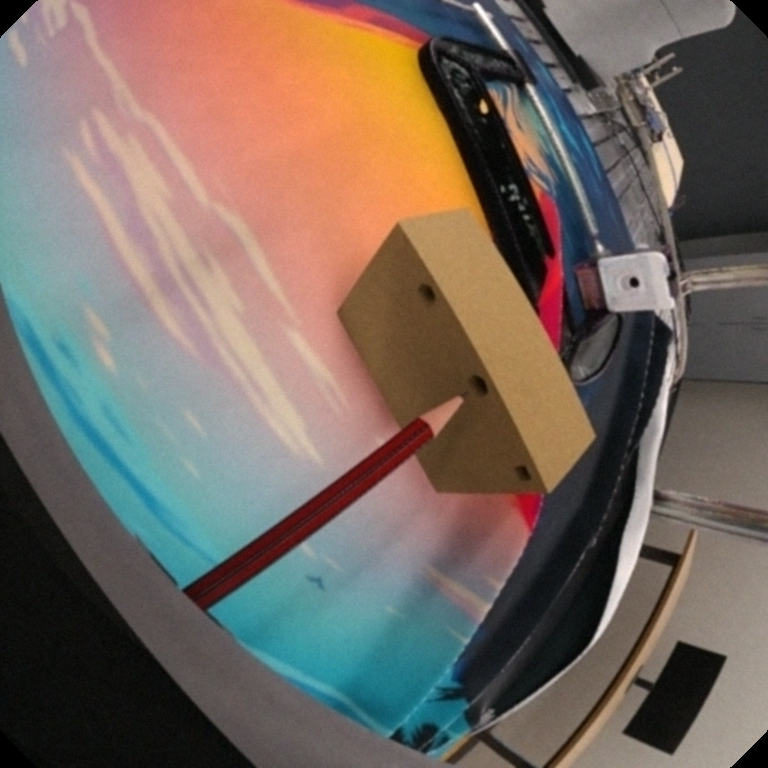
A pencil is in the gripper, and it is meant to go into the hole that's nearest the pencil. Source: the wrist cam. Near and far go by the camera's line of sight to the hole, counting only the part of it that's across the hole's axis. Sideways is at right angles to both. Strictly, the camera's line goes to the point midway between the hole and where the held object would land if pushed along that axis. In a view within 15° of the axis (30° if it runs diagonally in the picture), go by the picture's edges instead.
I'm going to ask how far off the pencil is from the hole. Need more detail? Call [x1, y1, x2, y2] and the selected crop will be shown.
[380, 330, 520, 470]
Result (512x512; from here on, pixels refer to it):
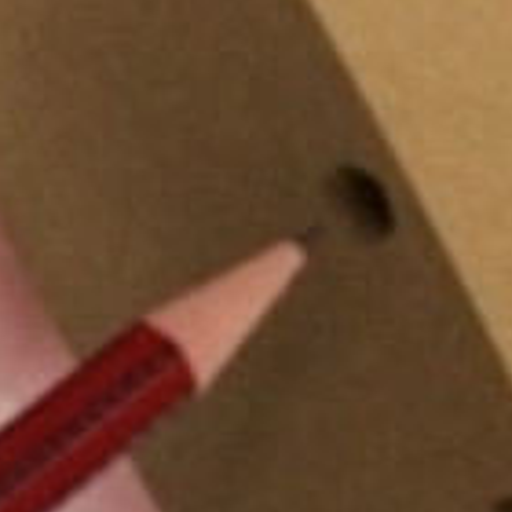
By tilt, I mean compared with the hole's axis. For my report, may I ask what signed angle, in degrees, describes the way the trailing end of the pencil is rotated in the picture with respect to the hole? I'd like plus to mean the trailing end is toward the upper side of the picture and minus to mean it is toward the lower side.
-5°
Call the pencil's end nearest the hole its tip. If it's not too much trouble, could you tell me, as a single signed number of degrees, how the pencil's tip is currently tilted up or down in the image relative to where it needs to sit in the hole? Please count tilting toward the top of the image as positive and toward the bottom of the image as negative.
+5°
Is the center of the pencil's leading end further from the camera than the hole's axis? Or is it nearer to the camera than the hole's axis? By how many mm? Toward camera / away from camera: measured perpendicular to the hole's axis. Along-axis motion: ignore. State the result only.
nearer, 2.2 mm
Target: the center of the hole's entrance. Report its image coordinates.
[357, 205]
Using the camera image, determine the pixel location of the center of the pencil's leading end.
[325, 225]
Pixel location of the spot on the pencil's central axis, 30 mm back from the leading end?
[48, 453]
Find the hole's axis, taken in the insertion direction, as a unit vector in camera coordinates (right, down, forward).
[0.78, -0.42, 0.46]
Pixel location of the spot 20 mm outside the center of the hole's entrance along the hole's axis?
[184, 321]
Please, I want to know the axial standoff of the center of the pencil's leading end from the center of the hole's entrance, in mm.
5.7 mm
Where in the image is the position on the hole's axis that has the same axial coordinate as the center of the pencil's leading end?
[311, 236]
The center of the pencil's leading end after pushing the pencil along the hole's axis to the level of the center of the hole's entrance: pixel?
[371, 194]
